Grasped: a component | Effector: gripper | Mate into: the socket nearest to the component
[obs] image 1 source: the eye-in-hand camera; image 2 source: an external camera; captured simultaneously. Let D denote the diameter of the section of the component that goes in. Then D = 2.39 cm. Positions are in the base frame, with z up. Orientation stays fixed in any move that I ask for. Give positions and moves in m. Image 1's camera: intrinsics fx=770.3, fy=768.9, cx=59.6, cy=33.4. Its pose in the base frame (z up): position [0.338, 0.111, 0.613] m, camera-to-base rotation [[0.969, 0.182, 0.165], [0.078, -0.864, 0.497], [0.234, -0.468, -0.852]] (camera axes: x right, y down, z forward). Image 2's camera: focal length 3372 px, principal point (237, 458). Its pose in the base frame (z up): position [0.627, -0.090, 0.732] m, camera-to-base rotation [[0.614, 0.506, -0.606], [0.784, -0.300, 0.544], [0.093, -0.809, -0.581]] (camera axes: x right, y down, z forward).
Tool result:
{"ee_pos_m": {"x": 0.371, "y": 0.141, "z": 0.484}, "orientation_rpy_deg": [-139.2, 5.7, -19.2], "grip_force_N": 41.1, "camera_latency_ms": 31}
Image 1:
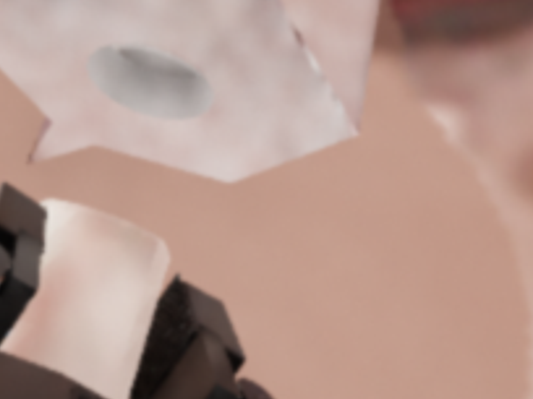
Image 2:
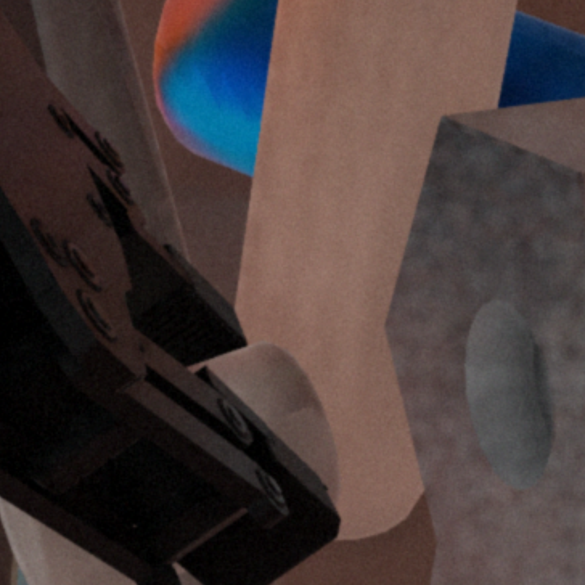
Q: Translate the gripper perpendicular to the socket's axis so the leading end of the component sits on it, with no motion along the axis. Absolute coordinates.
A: {"x": 0.371, "y": 0.141, "z": 0.484}

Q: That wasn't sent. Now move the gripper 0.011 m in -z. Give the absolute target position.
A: {"x": 0.371, "y": 0.141, "z": 0.473}
